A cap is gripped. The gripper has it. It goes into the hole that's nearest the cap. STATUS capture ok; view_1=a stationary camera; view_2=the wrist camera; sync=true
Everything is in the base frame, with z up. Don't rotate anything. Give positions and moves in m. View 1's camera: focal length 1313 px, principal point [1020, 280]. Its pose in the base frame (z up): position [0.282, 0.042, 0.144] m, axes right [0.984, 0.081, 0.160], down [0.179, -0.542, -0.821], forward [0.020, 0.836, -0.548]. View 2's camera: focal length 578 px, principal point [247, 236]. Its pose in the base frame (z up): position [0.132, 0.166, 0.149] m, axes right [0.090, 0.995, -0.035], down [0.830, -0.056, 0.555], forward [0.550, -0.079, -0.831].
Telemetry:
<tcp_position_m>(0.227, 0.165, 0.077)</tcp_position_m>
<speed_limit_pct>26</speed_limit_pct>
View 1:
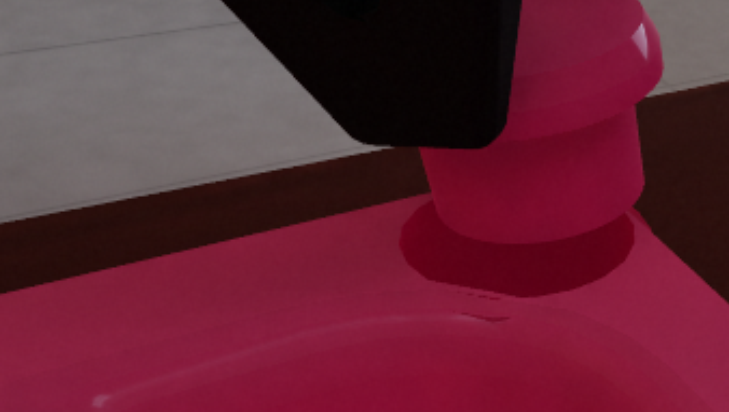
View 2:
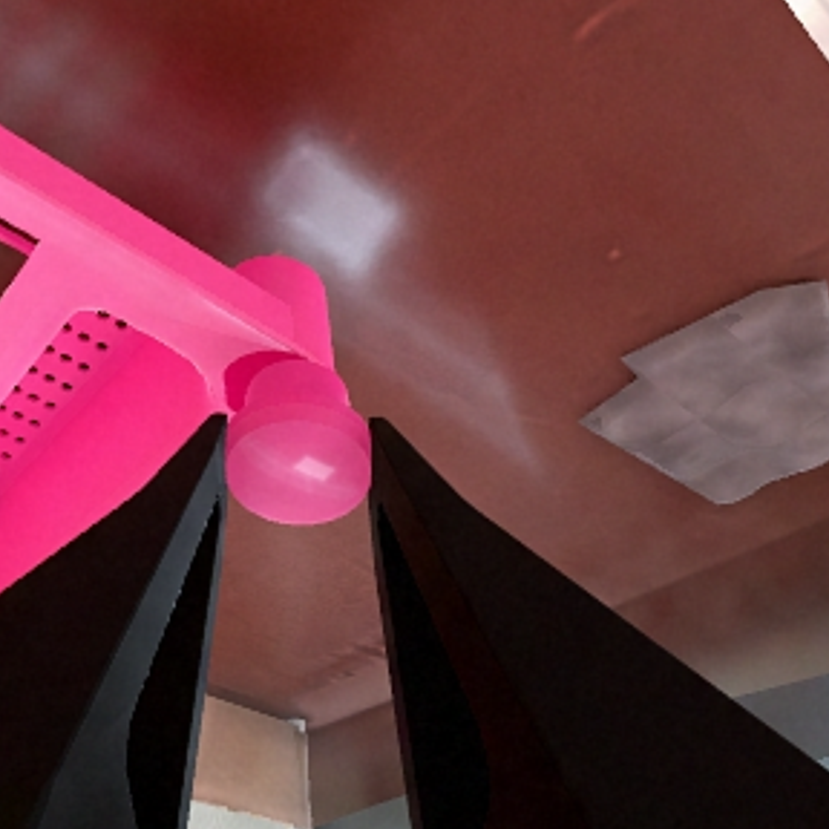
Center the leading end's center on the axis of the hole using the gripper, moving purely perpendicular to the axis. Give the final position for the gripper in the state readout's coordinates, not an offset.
(0.226, 0.160, 0.077)
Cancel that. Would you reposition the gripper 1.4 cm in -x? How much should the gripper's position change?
(-0.014, 0.000, 0.000)
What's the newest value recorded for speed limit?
26%
